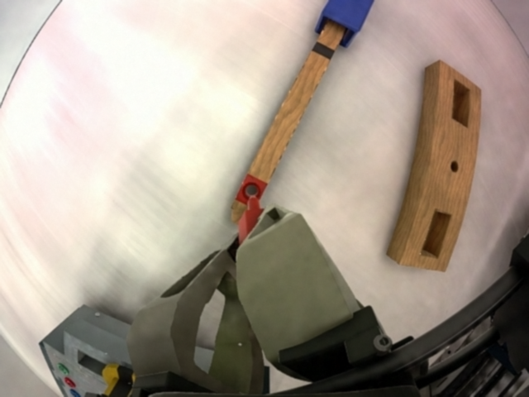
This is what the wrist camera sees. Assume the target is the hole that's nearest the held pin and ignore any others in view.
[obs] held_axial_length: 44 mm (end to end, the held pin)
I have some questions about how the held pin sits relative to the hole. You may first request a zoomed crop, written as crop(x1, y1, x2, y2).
crop(190, 150, 290, 250)
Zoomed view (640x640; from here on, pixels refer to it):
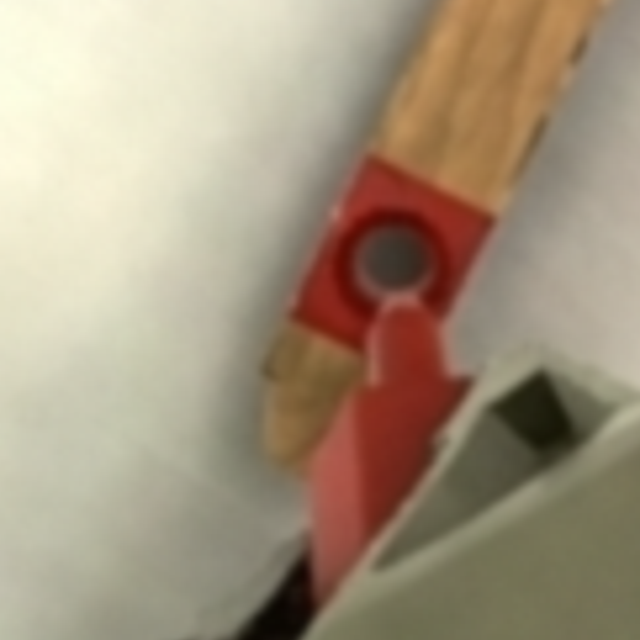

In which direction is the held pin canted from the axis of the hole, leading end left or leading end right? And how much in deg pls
left, 6 degrees

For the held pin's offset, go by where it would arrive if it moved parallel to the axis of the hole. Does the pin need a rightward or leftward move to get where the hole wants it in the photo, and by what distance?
Leftward, 2 mm

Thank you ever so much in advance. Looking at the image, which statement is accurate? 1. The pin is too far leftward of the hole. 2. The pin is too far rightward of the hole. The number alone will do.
2

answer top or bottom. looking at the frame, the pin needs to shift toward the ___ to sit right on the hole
top

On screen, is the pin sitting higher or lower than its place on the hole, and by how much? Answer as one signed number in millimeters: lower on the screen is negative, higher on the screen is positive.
-2 mm

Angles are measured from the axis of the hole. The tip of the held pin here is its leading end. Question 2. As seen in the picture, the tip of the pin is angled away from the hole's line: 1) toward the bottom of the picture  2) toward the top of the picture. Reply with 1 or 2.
2

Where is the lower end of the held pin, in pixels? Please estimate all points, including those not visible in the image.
[402, 306]

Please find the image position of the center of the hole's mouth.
[391, 267]

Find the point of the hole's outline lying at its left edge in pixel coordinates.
[337, 267]

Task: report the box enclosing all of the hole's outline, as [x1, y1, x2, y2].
[338, 214, 443, 319]

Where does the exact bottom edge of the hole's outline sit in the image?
[391, 320]

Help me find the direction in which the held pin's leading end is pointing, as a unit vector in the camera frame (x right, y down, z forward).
[-0.11, -0.56, 0.82]

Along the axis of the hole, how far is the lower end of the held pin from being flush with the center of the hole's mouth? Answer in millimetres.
Unclear from nearly end-on: about 15 to 32 mm. A look from the side would settle it.

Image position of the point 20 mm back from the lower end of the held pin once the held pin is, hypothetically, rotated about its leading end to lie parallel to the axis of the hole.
[392, 338]

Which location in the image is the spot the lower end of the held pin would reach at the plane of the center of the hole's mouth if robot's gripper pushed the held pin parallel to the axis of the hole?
[409, 283]

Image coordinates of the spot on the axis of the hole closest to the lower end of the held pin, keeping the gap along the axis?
[381, 287]

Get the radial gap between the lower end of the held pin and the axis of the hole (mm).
3 mm
